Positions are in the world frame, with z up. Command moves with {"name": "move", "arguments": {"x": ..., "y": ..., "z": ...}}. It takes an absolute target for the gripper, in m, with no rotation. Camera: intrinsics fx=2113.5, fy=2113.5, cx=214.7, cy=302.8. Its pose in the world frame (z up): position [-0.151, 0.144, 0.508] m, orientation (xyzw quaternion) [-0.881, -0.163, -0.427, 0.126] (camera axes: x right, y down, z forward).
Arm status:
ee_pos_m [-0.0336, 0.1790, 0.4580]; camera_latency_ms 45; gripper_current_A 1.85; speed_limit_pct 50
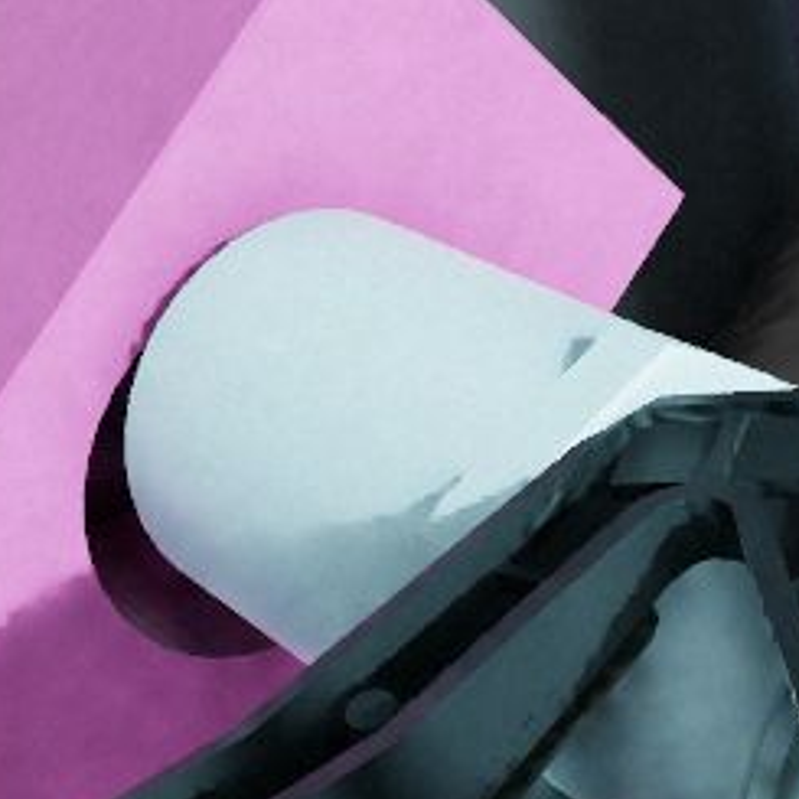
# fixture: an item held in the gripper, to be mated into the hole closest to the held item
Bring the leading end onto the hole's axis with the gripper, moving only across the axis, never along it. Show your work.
Now at [-0.0336, 0.1790, 0.4580]
Move by [0.0022, -0.0051, -0.0021]
x: -0.0336 + 0.0022 = -0.0314
y: 0.1790 - 0.0051 = 0.1739
z: 0.4580 - 0.0021 = 0.4559
=> {"name": "move", "arguments": {"x": -0.0314, "y": 0.1739, "z": 0.4559}}

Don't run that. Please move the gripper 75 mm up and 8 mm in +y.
{"name": "move", "arguments": {"x": -0.0336, "y": 0.1870, "z": 0.5330}}
